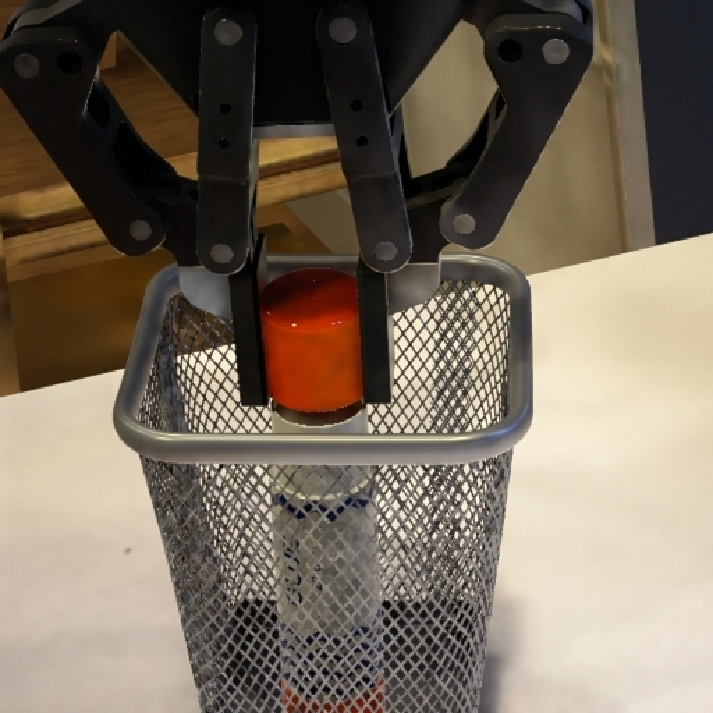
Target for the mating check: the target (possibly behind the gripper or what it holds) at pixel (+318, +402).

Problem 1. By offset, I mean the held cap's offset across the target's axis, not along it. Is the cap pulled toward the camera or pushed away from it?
pushed

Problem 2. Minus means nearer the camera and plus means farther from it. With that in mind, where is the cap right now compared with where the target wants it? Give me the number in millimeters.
+4 mm

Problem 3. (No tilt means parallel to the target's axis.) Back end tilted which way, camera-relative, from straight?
Toward the camera.
